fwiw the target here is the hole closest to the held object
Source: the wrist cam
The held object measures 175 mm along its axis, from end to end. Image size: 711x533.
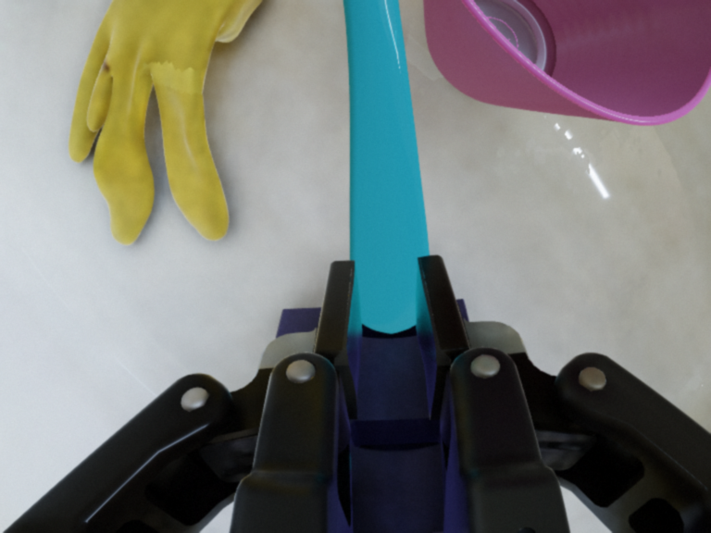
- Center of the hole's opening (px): (394, 327)
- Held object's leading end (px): (391, 328)
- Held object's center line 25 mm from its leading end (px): (389, 263)
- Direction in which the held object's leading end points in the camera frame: [0.09, 0.82, 0.57]
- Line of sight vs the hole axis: 40°
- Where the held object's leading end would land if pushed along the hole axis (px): (391, 333)
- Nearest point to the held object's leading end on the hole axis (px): (394, 322)

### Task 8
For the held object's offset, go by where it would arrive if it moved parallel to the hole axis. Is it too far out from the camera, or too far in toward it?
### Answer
Too far in toward the camera, 2.7 mm.

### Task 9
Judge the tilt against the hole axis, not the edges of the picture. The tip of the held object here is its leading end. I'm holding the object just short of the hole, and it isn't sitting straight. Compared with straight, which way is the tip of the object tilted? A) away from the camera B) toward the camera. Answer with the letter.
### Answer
B

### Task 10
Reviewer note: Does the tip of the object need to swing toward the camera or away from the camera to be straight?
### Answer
The tip needs to swing 5° away from the camera.

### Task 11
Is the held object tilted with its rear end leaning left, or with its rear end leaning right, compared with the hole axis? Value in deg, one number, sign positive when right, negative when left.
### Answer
1
